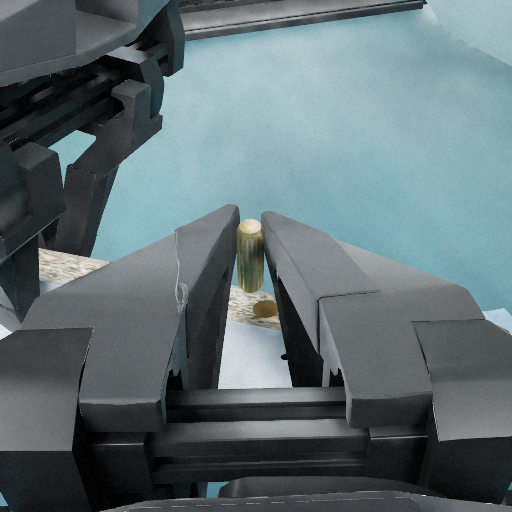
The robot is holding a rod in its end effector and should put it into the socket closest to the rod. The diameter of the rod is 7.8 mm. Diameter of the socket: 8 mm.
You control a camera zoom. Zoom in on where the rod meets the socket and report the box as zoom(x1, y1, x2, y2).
zoom(190, 190, 340, 340)
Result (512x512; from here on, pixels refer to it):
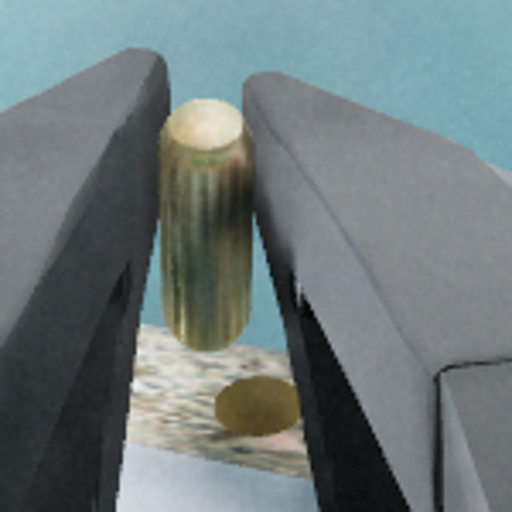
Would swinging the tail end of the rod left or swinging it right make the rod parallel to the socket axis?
Left
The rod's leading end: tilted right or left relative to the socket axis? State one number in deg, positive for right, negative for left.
-3
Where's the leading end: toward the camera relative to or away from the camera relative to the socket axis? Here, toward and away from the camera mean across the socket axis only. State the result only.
Away
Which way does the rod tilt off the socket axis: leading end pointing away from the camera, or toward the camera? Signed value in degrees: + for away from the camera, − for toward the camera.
10
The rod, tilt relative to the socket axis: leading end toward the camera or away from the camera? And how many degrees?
Away, 10°
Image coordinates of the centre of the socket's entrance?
(258, 406)
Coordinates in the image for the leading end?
(206, 328)
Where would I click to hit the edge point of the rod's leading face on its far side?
(205, 298)
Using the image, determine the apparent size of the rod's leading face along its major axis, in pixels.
81 px
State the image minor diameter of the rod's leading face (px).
61 px
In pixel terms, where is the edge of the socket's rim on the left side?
(213, 410)
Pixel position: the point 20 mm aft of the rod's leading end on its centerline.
(205, 164)
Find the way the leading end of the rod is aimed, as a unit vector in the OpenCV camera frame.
[0.00, 0.70, 0.71]
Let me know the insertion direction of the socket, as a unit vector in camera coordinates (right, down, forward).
[0.06, 0.81, 0.59]
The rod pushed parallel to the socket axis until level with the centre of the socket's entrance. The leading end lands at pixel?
(212, 389)
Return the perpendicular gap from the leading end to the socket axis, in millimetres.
4.9 mm
